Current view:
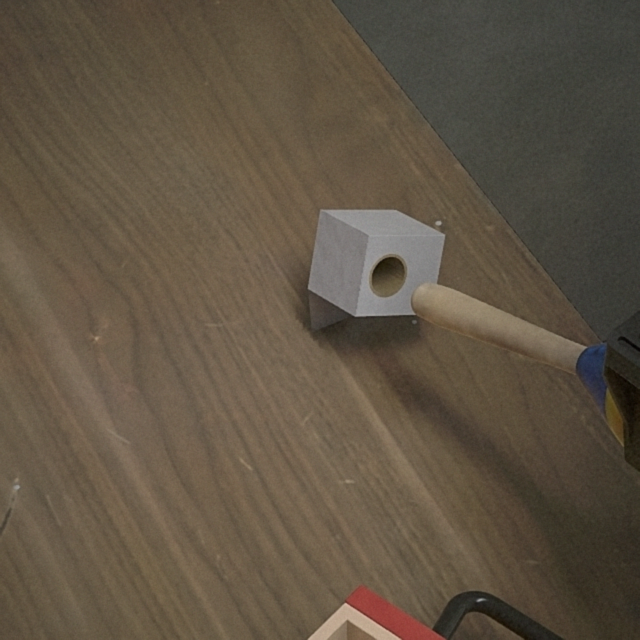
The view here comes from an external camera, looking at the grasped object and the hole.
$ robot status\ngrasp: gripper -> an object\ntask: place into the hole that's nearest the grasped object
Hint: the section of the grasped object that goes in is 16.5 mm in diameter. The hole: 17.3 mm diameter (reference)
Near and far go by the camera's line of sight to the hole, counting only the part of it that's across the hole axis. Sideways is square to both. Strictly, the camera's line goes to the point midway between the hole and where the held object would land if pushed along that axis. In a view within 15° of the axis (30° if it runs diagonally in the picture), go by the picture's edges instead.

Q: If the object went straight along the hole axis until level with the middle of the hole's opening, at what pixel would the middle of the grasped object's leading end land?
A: x=379, y=274
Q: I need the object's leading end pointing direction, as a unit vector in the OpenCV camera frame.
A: [-0.62, -0.27, 0.74]
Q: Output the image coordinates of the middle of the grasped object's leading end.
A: x=420, y=297
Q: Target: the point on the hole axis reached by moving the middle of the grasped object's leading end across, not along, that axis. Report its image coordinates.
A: x=430, y=298
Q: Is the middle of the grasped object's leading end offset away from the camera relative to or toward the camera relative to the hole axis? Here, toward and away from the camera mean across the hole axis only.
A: toward
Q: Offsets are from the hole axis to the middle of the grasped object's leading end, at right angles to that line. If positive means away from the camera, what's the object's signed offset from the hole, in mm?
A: -5 mm
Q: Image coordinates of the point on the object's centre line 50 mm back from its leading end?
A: x=501, y=329
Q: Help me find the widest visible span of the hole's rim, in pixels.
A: 40 px
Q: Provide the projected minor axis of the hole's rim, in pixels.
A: 31 px
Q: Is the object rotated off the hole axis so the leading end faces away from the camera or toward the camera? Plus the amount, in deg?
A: toward, 5°
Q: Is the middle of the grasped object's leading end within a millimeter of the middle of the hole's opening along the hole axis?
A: no
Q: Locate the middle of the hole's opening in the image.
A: x=388, y=275
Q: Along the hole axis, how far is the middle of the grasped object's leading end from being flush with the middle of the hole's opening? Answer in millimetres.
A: 32 mm
